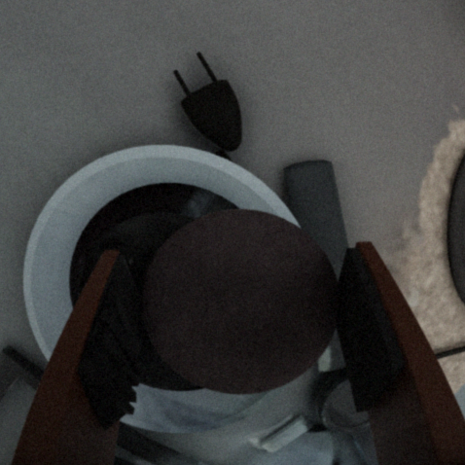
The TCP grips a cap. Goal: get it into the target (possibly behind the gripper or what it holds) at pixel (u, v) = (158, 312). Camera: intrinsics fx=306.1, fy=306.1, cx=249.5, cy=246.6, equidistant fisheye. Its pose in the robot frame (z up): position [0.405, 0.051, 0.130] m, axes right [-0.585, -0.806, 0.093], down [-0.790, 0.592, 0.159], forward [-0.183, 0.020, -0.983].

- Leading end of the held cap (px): (240,307)
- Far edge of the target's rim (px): (144,422)
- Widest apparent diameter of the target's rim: 283 px
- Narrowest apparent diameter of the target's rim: 261 px
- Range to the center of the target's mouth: 10.7 cm
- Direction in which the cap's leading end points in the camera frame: [-0.03, -0.17, 0.99]
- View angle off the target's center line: 24 degrees
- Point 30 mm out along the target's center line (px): (137,354)
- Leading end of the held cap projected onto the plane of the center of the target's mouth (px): (238,294)
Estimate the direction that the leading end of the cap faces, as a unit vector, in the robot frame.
[-0.03, -0.06, -1.00]
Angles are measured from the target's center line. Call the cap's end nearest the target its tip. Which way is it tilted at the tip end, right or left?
right
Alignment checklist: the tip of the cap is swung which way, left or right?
right
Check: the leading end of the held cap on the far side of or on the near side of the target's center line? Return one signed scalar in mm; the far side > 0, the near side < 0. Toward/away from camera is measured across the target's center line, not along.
-12.5
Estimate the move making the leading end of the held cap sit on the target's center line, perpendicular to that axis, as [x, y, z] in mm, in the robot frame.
[11.1, 25.8, 0.0]
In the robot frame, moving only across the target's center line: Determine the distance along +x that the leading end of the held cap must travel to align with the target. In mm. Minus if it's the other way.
+11.1
